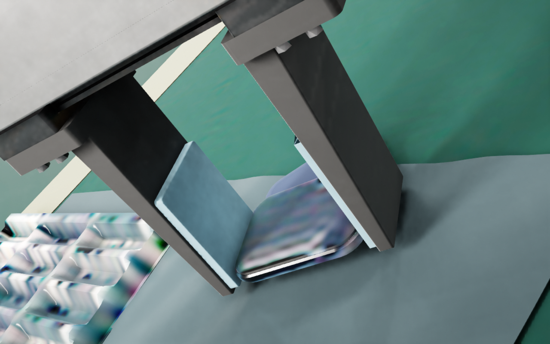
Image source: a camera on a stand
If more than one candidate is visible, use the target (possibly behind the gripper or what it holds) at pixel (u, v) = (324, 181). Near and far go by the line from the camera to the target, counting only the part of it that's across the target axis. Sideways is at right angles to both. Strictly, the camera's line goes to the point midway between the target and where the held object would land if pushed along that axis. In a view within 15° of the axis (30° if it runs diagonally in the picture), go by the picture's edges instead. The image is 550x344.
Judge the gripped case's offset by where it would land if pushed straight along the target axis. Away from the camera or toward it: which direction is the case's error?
Toward the camera.
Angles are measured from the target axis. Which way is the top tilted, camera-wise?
Away from the camera.
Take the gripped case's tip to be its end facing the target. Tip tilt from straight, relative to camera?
2° toward the camera.
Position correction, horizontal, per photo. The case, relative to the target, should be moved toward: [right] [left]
Right
